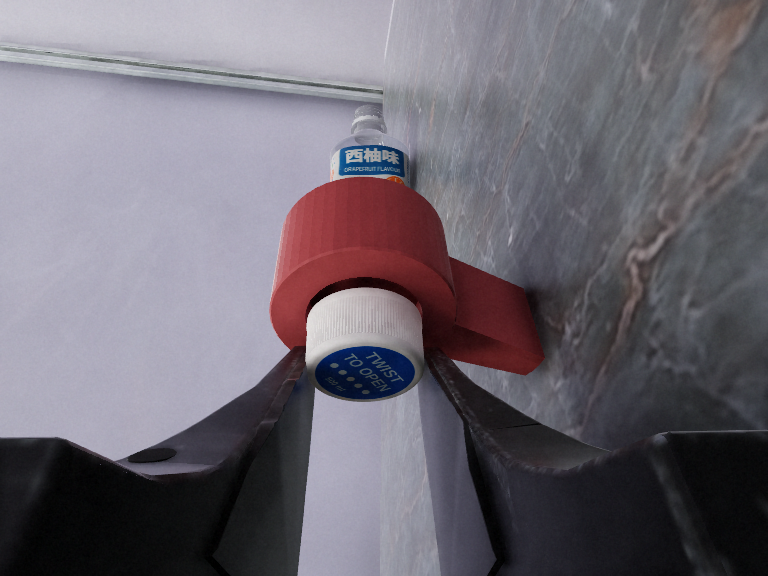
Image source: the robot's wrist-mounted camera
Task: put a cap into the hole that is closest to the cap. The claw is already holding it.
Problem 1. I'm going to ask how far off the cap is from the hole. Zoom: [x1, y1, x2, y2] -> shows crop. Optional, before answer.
[270, 200, 470, 400]
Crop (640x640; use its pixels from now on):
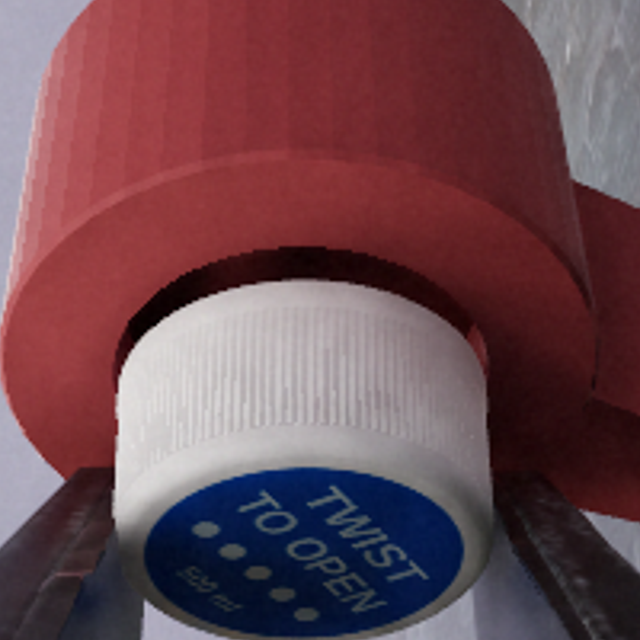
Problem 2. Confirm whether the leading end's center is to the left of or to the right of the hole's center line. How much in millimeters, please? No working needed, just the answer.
right, 0.1 mm
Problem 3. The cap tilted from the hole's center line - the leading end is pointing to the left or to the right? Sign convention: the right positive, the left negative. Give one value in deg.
0
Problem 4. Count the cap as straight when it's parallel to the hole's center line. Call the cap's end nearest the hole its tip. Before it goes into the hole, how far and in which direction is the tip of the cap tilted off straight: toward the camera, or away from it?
4° toward the camera
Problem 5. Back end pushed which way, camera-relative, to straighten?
Toward the camera.
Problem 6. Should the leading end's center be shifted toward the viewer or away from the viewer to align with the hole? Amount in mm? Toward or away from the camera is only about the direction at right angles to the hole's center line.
away, 0.1 mm
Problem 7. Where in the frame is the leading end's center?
(302,398)
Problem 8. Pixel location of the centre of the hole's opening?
(301,381)
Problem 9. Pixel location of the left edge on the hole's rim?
(113,384)
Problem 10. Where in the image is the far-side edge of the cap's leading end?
(304,500)
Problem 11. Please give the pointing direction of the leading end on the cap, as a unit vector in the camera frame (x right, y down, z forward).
[-0.03, -0.76, 0.65]
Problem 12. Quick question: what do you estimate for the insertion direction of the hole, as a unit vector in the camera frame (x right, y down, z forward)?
[-0.04, -0.71, 0.70]
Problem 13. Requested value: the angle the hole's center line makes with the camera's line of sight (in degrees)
49 degrees
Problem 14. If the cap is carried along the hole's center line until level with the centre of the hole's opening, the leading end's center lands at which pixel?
(302,380)
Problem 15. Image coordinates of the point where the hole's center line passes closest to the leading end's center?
(301,399)
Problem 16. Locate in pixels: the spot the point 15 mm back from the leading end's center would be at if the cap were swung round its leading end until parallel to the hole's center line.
(304,545)
